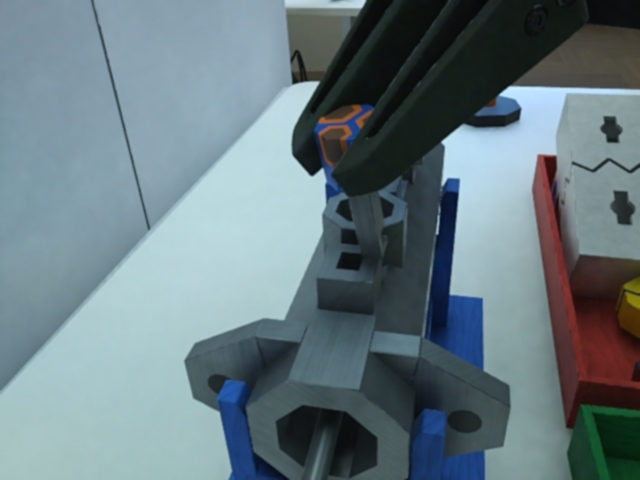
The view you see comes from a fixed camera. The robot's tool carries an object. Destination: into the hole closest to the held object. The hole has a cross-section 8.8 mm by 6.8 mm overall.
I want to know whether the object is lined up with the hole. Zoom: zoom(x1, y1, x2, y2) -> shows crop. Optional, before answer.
zoom(300, 180, 420, 300)
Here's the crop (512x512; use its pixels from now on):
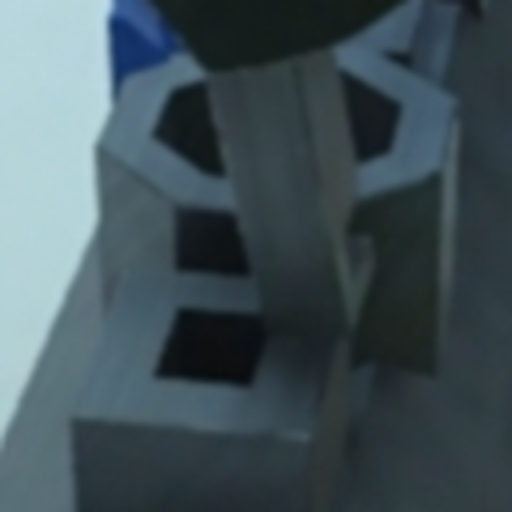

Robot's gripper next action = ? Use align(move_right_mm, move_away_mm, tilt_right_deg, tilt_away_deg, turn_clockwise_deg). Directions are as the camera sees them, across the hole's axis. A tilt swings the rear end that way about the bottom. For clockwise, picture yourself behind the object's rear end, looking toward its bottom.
align(-7.2, -3.0, 9, 8, -5)

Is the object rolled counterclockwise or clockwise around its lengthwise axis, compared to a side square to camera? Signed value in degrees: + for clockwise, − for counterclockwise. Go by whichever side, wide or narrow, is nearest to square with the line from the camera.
21
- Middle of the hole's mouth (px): (213, 346)
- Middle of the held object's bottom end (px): (320, 300)
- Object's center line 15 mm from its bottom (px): (284, 125)
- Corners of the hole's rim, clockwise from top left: (177, 306), (274, 315), (252, 388), (150, 378)
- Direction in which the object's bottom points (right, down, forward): [0.22, 0.75, 0.62]
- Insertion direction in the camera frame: [0.05, 0.85, 0.53]
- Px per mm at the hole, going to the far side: 8.4
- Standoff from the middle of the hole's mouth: 1.7 mm
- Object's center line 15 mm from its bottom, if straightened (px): (321, 104)
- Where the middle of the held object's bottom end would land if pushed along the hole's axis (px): (320, 320)
